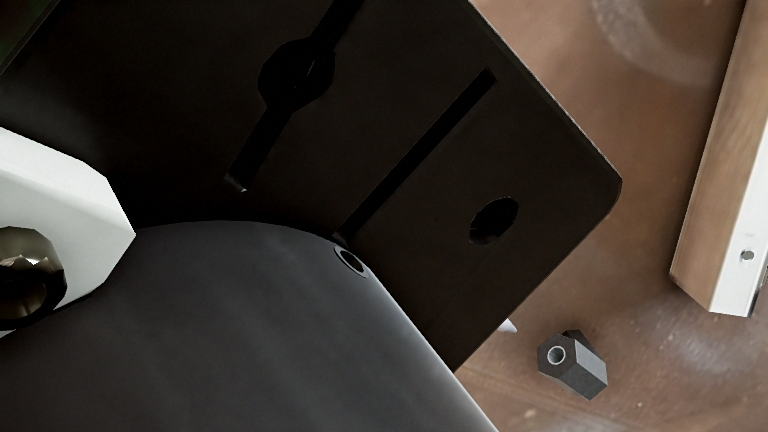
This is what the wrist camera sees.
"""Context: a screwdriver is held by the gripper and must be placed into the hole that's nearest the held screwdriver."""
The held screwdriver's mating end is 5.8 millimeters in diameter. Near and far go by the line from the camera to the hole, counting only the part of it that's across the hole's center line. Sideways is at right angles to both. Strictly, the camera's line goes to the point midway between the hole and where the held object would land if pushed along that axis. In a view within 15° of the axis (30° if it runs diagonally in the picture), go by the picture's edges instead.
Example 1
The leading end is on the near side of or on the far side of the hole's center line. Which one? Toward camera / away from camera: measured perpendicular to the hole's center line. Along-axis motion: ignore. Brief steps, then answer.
Leading end at (514, 330), hole at (556, 355)
Gap along the axis ≈ 31.4 mm
Pushed straight in, it lands at (550, 357)
Its miss has a component of 3.5 px to the far side
Scale that way ≈ 2.11 px/mm
Offset = 3.5 / 2.11 = 1.7 mm
=> Far side
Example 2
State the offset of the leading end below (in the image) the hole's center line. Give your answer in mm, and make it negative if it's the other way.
+2.0
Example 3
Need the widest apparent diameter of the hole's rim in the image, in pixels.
17 px
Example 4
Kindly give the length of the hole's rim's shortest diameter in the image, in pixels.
14 px
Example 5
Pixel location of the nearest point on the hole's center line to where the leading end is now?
(520, 328)
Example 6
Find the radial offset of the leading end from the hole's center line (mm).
2.6 mm
